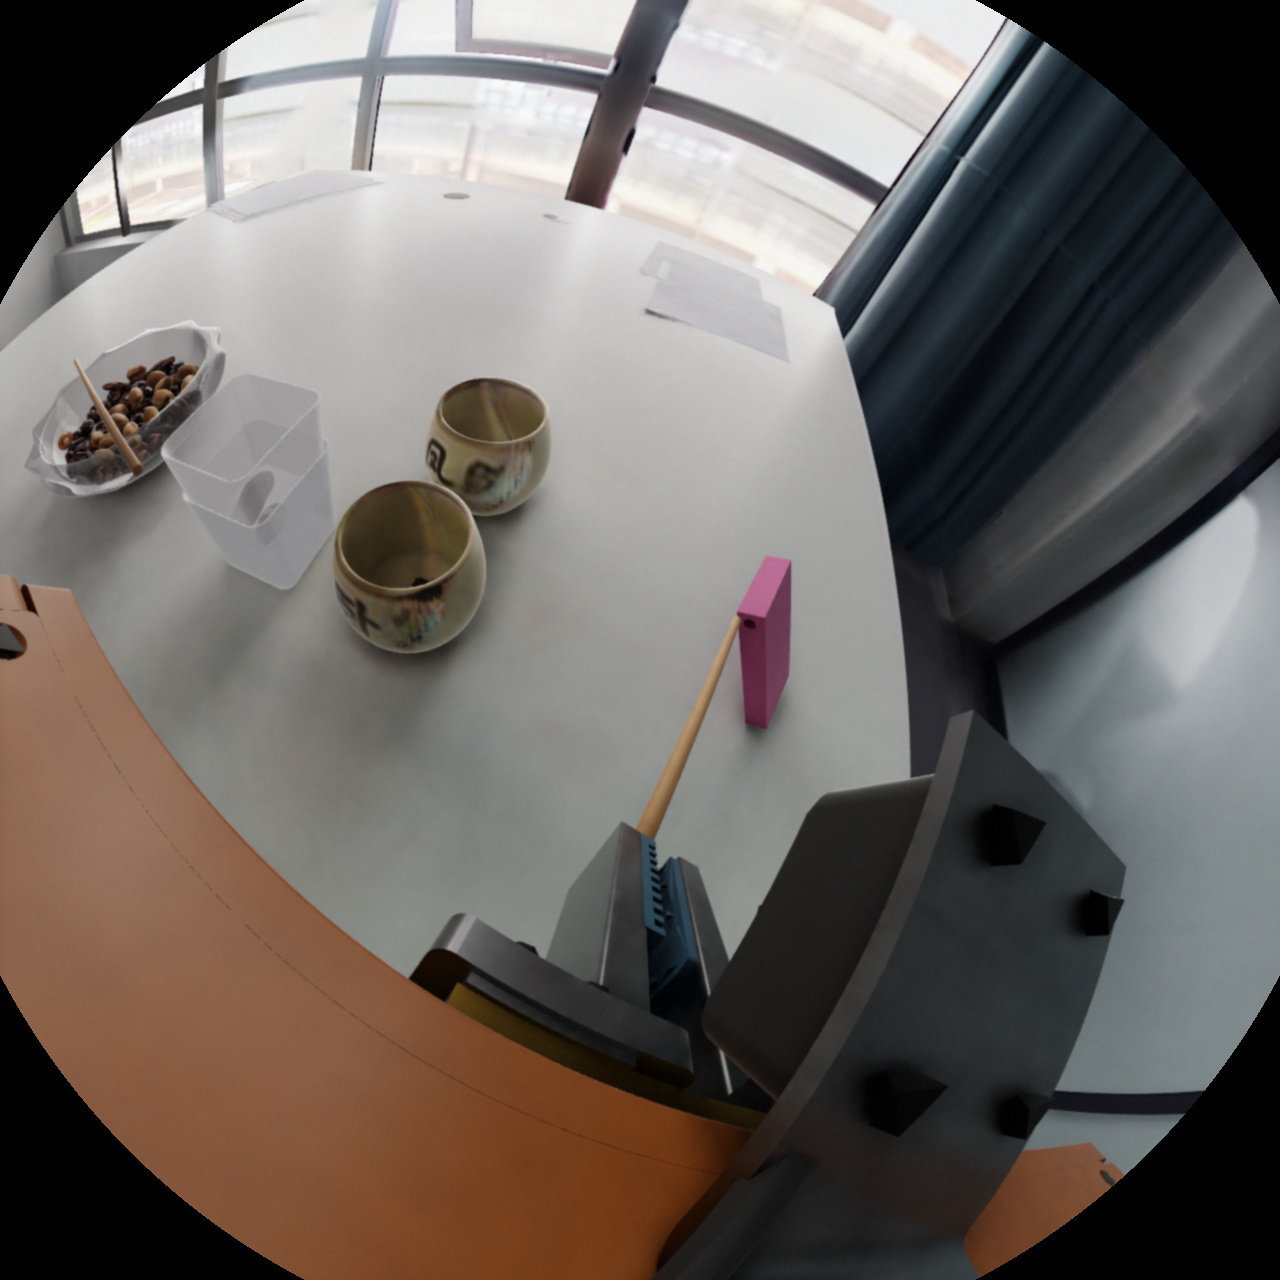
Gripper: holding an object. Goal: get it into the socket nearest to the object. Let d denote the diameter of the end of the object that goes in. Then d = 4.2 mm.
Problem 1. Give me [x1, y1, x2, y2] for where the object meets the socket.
[680, 600, 780, 700]
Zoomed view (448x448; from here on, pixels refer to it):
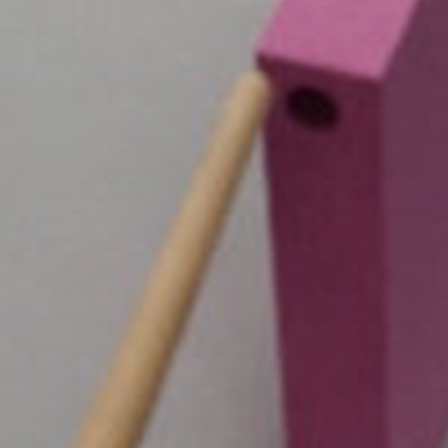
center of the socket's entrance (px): [311, 108]
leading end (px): [256, 82]
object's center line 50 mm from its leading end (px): [127, 398]
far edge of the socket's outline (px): [302, 125]
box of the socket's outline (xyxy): [284, 86, 339, 130]
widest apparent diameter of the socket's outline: 59 px
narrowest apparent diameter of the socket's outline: 38 px
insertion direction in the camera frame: [0.47, -0.70, 0.54]
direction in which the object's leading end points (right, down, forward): [0.36, -0.54, 0.76]
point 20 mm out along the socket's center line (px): [240, 250]
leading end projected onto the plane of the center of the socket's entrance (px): [272, 51]
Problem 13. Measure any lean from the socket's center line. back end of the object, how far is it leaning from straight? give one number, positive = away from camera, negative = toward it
-16.4°
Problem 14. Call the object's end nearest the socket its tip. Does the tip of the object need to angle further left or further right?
Further right
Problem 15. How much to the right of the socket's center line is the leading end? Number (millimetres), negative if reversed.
-6.0
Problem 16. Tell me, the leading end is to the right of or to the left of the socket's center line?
left
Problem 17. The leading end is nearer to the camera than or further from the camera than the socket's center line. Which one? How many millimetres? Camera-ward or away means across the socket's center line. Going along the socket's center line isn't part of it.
nearer, 5.0 mm
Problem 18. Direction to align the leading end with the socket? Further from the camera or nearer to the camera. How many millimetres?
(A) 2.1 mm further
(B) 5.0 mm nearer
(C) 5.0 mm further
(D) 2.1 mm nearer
C
